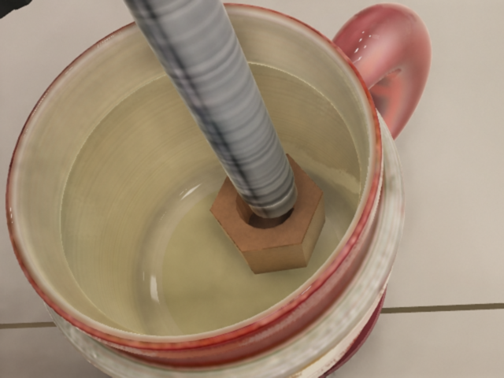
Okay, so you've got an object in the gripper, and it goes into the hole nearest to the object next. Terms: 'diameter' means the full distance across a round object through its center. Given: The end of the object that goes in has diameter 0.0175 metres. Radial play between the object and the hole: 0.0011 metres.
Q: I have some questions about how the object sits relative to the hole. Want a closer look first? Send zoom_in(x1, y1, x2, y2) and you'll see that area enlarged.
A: zoom_in(170, 60, 390, 280)
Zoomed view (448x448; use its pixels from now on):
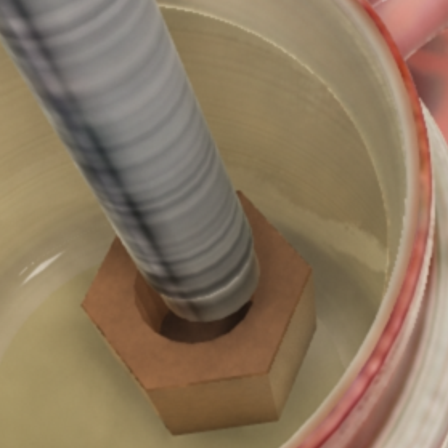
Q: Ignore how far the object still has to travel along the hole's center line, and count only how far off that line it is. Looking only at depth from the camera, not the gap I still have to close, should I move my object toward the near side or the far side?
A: Toward the far side.
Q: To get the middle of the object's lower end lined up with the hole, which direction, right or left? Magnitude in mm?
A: Left, 2.9 mm
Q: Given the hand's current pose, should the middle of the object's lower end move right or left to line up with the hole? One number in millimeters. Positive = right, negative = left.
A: -2.9
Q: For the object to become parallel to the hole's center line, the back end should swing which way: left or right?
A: Right
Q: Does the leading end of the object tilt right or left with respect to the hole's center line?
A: Right
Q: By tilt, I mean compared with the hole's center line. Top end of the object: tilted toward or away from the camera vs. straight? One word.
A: away
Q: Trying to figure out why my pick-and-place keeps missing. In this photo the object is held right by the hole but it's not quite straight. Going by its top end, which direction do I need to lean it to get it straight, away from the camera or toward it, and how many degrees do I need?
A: Toward the camera, 12.0°
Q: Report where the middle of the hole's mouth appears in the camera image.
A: (194, 285)
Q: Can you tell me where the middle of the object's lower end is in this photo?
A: (213, 284)
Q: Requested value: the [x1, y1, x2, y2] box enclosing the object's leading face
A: [167, 244, 261, 326]
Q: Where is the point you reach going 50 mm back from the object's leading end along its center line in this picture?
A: (95, 53)
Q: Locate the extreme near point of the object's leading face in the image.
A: (225, 323)
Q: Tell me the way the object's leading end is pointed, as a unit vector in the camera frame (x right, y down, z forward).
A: [0.31, 0.56, 0.77]
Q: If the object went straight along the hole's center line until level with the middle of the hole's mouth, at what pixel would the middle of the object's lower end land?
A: (215, 289)
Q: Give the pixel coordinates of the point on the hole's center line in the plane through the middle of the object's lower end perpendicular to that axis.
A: (192, 280)
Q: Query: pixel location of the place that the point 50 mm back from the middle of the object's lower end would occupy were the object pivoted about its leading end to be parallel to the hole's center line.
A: (157, 101)
